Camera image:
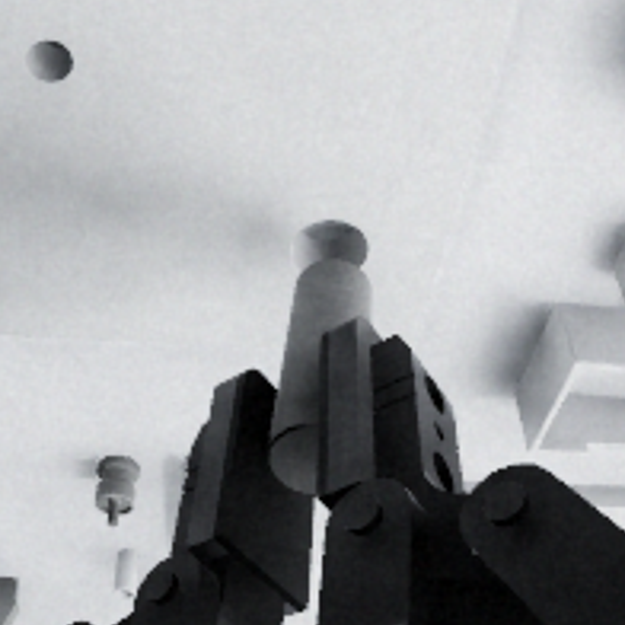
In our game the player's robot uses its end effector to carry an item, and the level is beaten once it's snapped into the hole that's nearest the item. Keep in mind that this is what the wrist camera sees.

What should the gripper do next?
Tilt the item's tail end 5.5° right and 11.0° away from the camera, pivoting on its leading end. Move the item 3.6 mm away from the camera. Then guide it straight in.

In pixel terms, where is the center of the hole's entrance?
(329, 250)

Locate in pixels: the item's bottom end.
(333, 291)

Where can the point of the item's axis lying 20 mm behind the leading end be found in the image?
(327, 350)

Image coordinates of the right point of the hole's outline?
(368, 248)

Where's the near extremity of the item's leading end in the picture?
(331, 257)

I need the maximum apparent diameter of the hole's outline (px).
78

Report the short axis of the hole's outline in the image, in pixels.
58

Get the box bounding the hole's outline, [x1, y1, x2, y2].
[290, 220, 368, 279]

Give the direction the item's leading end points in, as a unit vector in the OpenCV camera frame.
[0.10, -0.66, 0.75]

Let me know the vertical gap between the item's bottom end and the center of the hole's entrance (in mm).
16.6

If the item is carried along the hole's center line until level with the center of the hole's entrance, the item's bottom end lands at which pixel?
(329, 238)
